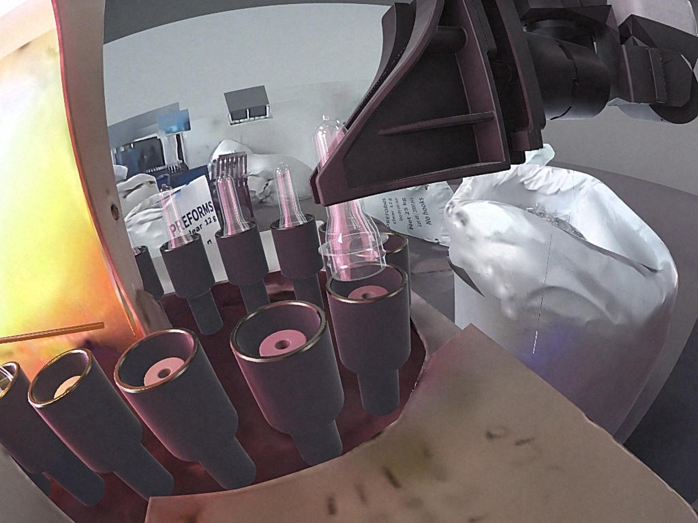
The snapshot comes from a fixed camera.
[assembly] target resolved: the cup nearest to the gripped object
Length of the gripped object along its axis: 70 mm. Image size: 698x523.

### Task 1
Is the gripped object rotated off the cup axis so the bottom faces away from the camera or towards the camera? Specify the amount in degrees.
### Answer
Towards, 7°
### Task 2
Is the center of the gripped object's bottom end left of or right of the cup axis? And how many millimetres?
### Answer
Left, 2.8 mm
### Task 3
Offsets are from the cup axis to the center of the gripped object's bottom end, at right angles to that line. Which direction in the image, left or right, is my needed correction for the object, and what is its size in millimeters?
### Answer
Right, 2.8 mm
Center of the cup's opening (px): [366, 279]
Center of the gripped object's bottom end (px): [358, 269]
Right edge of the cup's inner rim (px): [401, 274]
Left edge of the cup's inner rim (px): [330, 283]
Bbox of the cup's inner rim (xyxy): [330, 263, 402, 298]
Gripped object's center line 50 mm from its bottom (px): [335, 160]
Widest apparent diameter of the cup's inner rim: 72 px
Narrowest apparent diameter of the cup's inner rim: 34 px
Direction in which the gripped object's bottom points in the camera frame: [0.20, 0.93, 0.30]
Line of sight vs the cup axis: 62°
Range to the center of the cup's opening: 14.6 cm
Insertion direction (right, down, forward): [0.14, 0.90, 0.41]
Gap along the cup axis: 6.4 mm
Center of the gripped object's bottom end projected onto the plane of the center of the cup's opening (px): [360, 282]
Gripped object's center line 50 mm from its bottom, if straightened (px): [343, 159]
